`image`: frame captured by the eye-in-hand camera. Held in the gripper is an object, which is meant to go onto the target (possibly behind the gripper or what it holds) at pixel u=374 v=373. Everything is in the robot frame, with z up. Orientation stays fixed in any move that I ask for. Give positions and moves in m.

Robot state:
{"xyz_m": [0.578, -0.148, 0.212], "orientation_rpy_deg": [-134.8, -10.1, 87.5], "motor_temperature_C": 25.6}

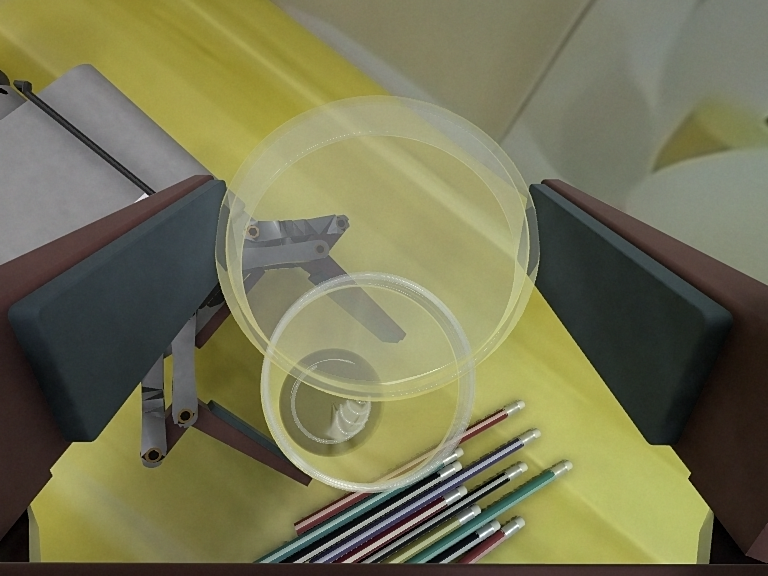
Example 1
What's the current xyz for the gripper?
[0.578, -0.148, 0.212]
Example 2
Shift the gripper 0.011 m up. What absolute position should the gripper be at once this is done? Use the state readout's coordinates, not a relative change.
[0.578, -0.148, 0.223]
